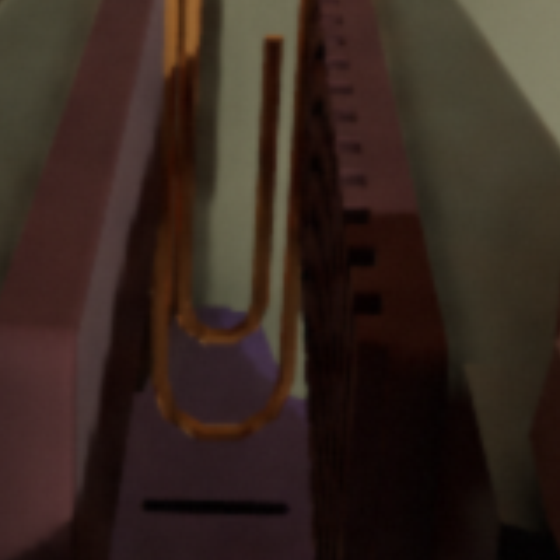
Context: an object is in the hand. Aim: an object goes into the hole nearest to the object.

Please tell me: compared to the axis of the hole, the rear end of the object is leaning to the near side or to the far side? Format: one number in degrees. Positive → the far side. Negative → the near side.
-2

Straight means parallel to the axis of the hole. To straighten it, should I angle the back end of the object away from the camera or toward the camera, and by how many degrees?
Away from the camera, 2 degrees

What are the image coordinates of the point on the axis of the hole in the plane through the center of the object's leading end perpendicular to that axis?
(216, 440)

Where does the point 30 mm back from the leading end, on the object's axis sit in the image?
(237, 45)

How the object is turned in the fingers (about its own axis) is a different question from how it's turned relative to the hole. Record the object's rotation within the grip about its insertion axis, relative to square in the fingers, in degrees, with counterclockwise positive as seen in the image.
+6°

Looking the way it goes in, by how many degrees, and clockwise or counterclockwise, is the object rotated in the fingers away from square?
It's rotated 6° counterclockwise away from square.

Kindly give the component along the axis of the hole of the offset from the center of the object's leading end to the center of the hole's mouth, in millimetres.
5.6 mm

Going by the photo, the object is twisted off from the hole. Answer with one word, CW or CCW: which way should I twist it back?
CW

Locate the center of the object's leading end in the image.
(220, 439)

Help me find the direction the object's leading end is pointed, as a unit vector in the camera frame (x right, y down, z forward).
[-0.03, 0.91, 0.41]

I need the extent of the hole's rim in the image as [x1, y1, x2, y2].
[138, 498, 290, 515]

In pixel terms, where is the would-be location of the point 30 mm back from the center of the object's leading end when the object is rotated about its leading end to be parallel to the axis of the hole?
(232, 41)

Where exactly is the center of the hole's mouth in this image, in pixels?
(214, 507)

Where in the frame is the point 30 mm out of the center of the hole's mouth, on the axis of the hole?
(226, 123)

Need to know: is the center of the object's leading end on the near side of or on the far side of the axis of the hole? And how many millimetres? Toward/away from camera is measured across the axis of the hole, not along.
Far side, 0.2 mm

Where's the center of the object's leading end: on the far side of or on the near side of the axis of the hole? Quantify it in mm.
Far side, 0.2 mm
